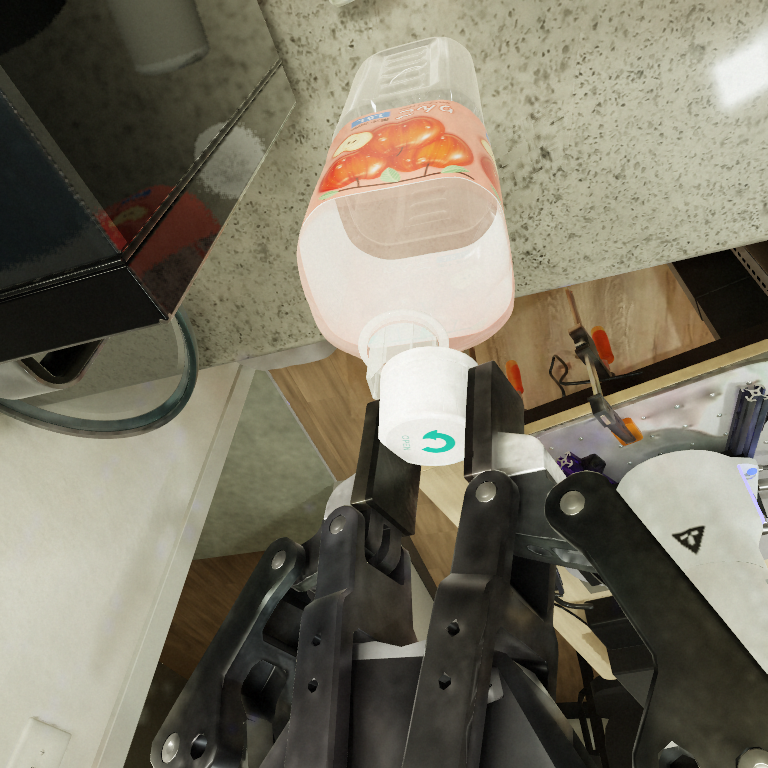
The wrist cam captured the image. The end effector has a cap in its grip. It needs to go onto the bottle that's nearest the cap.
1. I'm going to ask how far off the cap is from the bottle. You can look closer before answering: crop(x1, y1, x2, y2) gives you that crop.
crop(340, 280, 550, 490)
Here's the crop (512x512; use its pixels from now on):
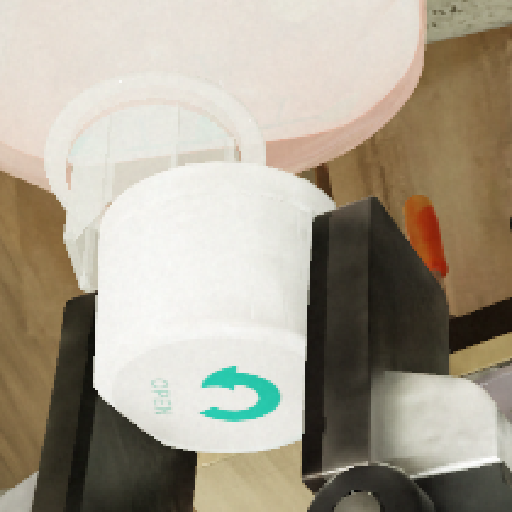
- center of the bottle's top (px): (156, 254)
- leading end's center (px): (221, 238)
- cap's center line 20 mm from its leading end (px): (219, 375)
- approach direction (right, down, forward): [0.06, -0.69, 0.72]
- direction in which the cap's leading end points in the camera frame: [0.06, -0.80, 0.59]
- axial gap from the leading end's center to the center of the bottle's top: 8.1 mm
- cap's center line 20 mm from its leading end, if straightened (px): (221, 356)
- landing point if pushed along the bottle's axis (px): (221, 196)
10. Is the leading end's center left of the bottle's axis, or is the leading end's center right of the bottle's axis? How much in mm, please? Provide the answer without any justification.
right, 8.4 mm
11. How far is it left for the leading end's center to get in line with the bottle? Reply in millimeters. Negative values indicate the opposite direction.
+8.4
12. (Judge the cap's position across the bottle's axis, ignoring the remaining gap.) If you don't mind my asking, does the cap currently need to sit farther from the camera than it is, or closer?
farther
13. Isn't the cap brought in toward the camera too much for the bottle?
Yes
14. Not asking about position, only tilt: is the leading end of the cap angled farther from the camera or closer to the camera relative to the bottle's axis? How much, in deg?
closer, 10°
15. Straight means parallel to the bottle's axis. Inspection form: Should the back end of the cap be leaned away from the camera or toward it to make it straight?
The back end should be leaned 10° toward the camera.
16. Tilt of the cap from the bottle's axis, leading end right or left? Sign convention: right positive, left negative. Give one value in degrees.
0
